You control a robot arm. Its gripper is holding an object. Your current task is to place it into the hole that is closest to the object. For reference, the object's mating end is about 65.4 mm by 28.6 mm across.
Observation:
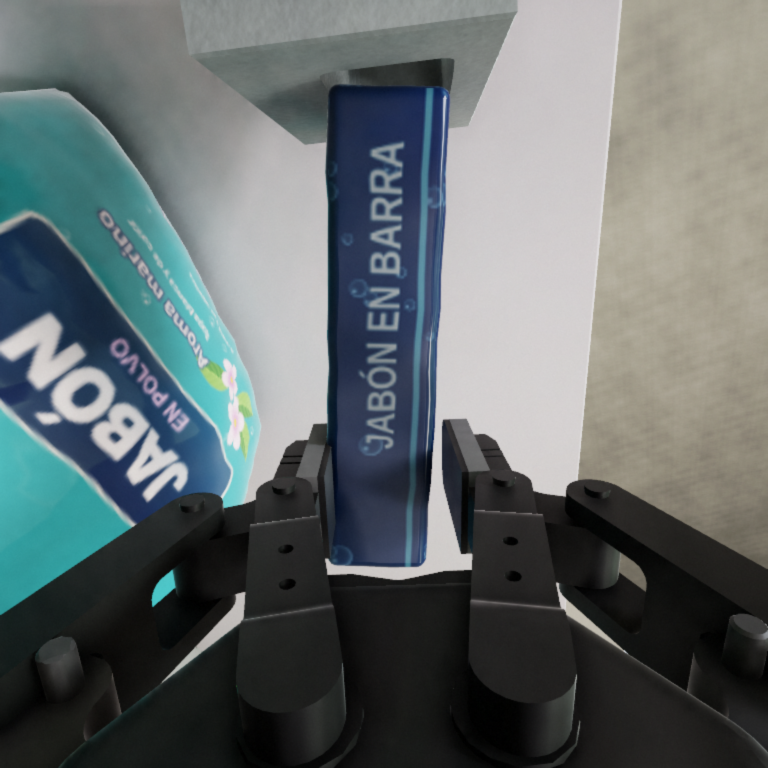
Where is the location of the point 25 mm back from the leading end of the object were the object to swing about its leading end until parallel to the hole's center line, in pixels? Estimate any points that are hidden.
(396, 207)
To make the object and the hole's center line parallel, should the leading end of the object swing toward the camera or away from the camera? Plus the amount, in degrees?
0°
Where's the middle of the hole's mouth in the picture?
(394, 102)
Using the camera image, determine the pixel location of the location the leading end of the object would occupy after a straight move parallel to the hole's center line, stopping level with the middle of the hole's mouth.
(387, 102)
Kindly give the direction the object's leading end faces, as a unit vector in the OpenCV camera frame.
[0.03, -0.97, -0.26]
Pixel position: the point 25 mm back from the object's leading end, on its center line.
(385, 207)
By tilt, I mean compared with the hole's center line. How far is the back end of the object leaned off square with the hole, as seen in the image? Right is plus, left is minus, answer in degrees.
-7°
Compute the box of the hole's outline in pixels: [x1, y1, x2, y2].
[316, 56, 457, 131]
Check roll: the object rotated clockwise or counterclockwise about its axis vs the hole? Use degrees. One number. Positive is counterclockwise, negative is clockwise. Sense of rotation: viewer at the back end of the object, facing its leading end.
-4
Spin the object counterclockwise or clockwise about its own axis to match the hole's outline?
counterclockwise
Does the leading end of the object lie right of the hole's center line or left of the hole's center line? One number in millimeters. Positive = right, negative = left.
-1.9
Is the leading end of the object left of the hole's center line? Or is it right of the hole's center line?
left
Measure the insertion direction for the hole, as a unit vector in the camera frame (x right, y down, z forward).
[-0.09, -0.96, -0.26]
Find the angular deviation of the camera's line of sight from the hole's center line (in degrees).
78
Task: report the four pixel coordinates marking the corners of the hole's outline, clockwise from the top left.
(316, 73), (457, 56), (444, 120), (353, 131)
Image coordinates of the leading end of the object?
(388, 112)
